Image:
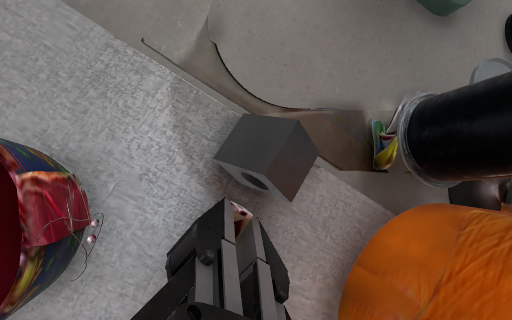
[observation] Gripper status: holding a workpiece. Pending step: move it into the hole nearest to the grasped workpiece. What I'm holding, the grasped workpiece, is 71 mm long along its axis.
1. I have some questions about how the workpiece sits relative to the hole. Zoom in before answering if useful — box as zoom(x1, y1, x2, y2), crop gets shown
zoom(210, 150, 310, 250)
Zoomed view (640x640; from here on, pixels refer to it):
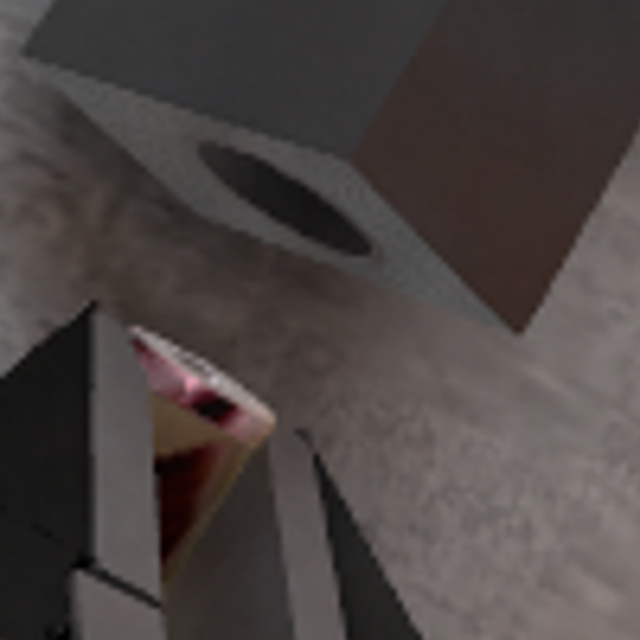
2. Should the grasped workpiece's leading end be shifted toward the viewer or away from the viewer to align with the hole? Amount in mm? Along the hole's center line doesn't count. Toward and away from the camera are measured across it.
Unclear from this view: somewhere between 11.0 mm toward and 1.0 mm away. A closer look or another angle would help.
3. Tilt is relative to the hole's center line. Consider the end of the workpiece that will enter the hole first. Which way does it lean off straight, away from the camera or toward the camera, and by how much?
Toward the camera, 11°
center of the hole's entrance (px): x=282, y=199
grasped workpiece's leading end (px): x=200, y=367
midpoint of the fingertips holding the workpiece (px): x=119, y=478
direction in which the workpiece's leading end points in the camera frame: [0.53, -0.85, 0.08]
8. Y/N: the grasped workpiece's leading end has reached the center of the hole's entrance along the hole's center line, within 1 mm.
no
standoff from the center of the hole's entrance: 17.4 mm
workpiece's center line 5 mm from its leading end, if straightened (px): x=172, y=412
